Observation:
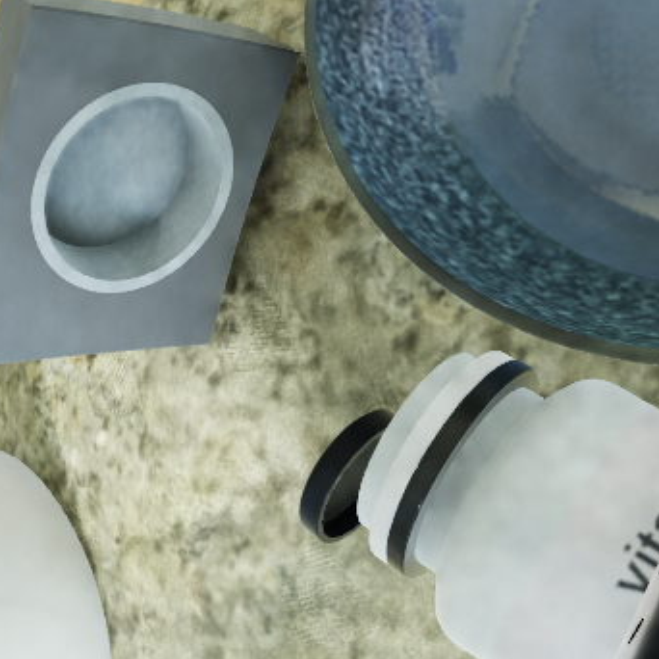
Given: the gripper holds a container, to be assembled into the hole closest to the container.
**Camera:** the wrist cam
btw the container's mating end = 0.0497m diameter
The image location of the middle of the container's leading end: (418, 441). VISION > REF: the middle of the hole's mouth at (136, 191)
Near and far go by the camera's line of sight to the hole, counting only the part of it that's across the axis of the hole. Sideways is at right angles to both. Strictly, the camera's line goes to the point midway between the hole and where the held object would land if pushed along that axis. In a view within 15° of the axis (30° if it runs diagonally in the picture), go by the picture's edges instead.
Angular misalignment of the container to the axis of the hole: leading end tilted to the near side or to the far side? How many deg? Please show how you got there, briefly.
If it were straight, the container would be seen about 57° from end-on
It's seen about 72° from end-on
Its back end leans 72 - 57 = 15° to the far side, so its leading end points to the near side
=> 15 degrees to the near side
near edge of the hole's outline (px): (75, 132)
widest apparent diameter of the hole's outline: 200 px
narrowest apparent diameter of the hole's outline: 159 px
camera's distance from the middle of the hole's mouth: 23.0 cm
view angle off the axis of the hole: 31 degrees
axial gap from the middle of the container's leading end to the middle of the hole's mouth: 122.0 mm
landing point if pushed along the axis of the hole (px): (141, 182)
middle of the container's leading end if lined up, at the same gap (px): (410, 454)
